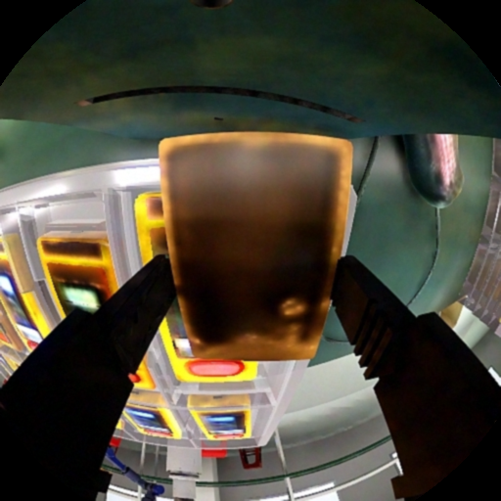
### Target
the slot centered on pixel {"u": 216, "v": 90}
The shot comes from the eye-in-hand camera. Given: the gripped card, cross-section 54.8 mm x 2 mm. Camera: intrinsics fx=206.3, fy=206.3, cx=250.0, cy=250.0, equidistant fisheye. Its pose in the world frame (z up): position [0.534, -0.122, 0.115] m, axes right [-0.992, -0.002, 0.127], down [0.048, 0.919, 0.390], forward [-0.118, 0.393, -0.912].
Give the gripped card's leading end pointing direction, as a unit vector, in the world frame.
[0.00, -1.00, 0.00]
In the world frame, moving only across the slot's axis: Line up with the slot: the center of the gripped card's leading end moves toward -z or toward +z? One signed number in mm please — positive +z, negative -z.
+16.7
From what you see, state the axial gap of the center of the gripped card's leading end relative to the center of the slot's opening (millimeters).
4.9 mm
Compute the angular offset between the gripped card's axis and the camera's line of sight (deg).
80°
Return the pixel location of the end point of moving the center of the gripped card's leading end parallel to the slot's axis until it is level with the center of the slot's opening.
(257, 115)
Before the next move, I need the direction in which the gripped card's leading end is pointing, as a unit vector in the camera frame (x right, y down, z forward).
[0.00, -0.92, -0.39]
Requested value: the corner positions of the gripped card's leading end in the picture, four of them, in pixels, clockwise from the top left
(159, 139), (352, 140), (349, 141), (162, 139)
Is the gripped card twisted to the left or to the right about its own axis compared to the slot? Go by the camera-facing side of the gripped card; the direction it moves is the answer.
Left
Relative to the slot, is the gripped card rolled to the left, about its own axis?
Yes
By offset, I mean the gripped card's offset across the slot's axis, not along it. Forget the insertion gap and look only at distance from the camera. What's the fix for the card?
Move it toward the camera.
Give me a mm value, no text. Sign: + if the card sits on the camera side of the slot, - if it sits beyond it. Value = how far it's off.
-17.2
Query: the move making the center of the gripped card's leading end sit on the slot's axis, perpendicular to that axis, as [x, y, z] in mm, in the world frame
[10.5, -1.1, 16.7]
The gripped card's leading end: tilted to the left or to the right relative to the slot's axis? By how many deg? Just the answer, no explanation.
Left, 6°
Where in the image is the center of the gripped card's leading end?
(255, 132)
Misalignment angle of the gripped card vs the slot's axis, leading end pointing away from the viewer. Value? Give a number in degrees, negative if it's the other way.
0
